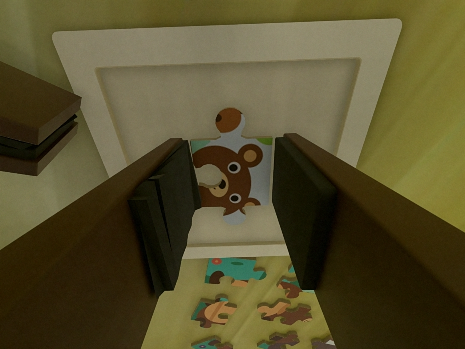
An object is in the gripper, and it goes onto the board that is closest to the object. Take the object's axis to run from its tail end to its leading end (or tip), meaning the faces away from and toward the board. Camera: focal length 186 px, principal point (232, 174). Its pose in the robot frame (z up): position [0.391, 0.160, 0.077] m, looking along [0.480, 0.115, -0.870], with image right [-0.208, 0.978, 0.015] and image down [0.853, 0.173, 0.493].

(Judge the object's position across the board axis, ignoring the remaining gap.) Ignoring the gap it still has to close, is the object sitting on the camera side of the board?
Yes

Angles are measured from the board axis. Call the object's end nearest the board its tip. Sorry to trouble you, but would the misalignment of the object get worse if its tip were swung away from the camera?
Yes

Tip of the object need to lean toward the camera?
Yes

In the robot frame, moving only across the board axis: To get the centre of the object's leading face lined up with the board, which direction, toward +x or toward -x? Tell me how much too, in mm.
6 mm +x

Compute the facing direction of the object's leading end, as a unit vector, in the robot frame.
[0.03, 0.02, -1.00]

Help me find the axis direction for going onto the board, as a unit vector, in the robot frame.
[0.00, 0.00, -1.00]

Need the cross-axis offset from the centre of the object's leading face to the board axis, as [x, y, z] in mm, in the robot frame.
[6.3, 1.2, 0.0]

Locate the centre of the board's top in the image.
(231, 175)

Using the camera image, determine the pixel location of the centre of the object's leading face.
(232, 173)

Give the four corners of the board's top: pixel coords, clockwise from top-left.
(97, 67), (358, 57), (311, 239), (157, 245)

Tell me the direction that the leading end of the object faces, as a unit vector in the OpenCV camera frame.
[0.00, -0.46, 0.89]

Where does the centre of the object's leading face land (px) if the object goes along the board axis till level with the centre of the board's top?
(232, 163)

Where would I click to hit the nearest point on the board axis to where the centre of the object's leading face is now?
(232, 186)
